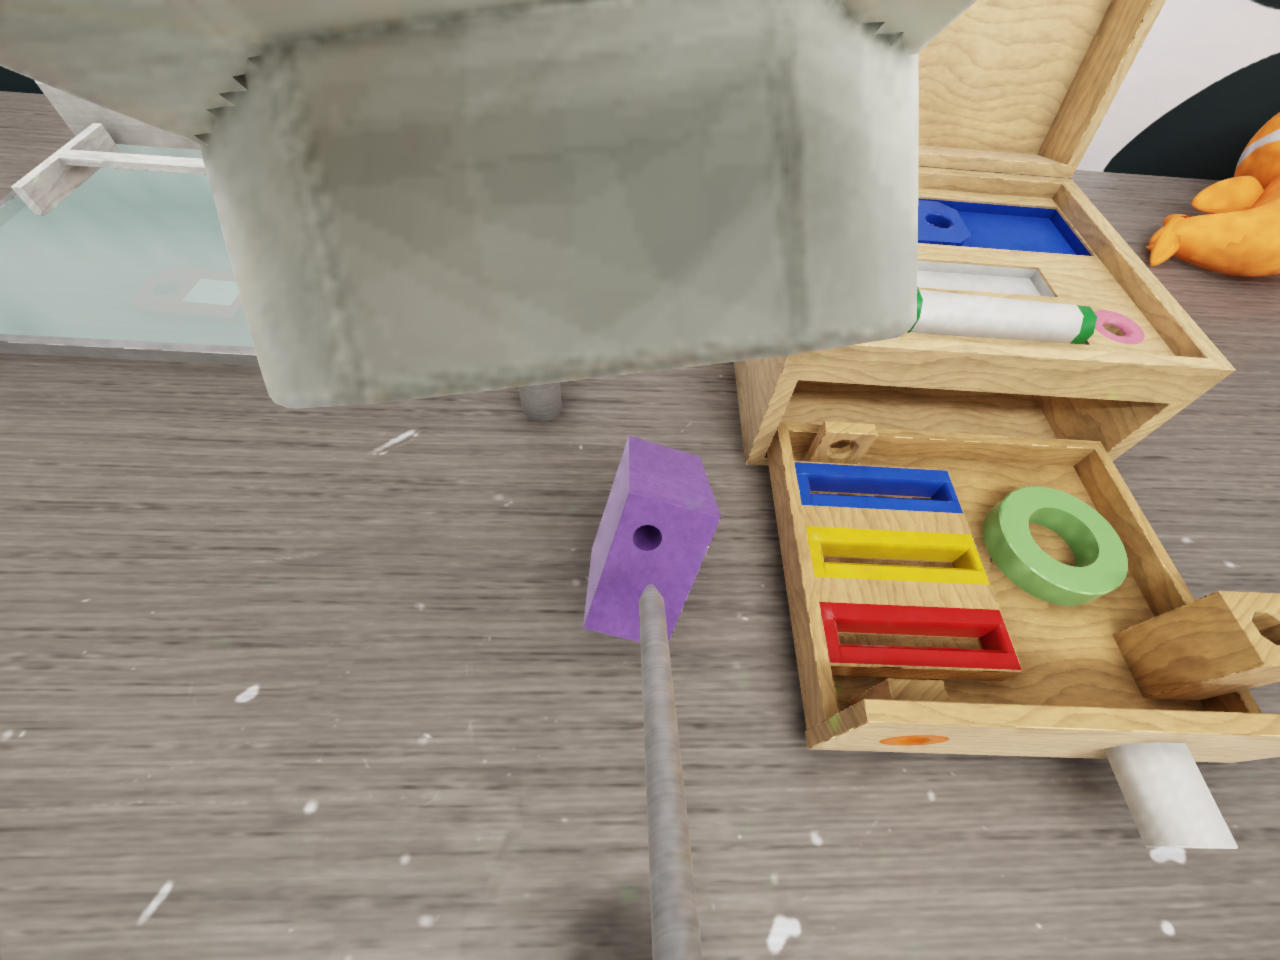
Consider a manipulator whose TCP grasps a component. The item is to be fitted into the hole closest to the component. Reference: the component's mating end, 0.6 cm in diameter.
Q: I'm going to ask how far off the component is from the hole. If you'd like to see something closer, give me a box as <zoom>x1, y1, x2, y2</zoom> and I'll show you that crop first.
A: <zoom>540, 480, 740, 680</zoom>
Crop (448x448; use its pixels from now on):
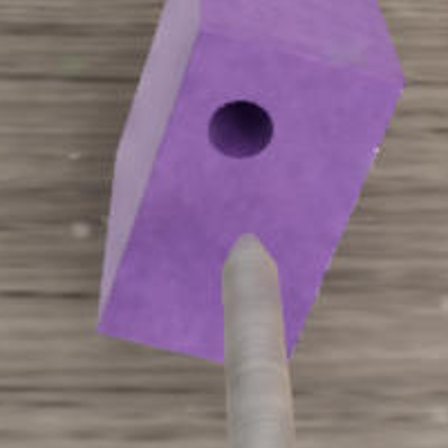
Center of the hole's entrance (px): (240, 129)
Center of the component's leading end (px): (247, 239)
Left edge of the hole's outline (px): (207, 132)
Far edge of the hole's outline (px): (242, 158)
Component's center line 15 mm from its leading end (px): (253, 326)
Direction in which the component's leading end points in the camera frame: [-0.03, -0.40, 0.92]
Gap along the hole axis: 19 mm
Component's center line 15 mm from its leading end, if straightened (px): (253, 325)
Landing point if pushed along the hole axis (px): (240, 153)
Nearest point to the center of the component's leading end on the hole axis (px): (246, 213)
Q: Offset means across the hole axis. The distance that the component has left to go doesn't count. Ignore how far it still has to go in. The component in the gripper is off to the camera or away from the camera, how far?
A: Away from the camera, 3 mm.
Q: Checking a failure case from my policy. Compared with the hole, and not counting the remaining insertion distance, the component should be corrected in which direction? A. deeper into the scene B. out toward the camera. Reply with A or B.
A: B
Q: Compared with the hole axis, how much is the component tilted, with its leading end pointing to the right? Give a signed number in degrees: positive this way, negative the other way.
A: 0
